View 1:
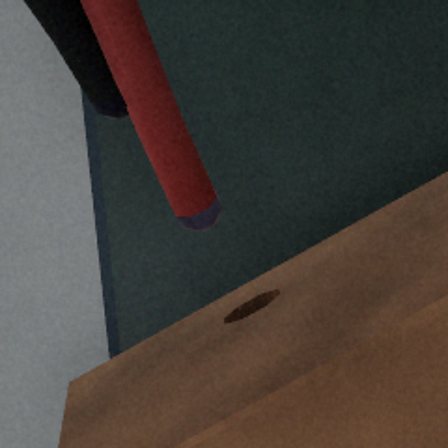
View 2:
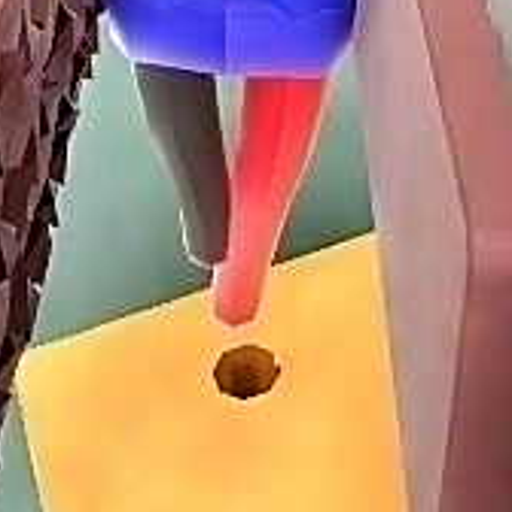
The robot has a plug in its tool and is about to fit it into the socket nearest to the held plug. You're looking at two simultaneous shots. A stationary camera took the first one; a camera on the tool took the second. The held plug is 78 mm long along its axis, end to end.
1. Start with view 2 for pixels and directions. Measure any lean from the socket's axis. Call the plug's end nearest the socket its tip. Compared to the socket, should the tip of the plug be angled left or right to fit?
Right.

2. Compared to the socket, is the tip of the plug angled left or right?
Left.

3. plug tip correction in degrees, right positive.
6

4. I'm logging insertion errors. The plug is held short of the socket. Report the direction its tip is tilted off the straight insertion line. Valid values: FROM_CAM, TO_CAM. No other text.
FROM_CAM
